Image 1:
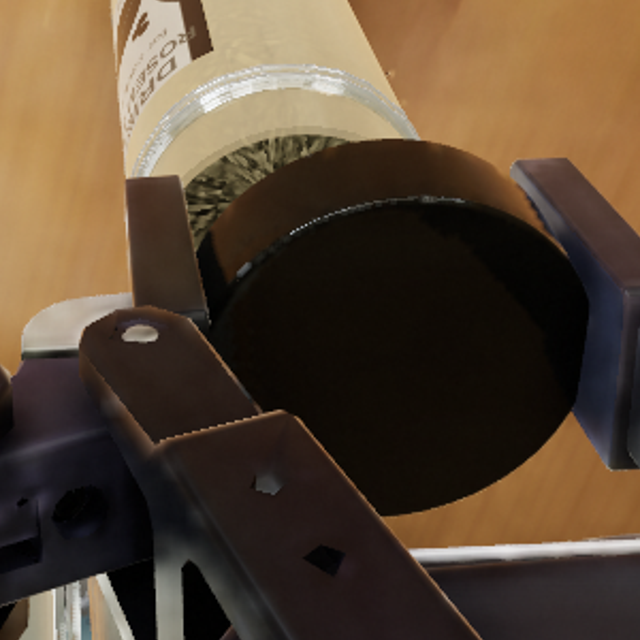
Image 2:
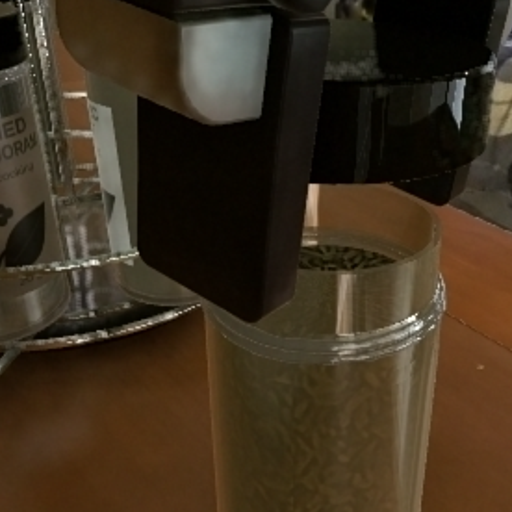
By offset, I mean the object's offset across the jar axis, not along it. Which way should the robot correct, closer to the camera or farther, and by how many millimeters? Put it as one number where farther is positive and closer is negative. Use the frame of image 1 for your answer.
+3.8 mm
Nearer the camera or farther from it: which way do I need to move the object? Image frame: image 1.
Farther from it.
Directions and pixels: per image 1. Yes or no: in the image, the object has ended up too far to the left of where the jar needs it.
No
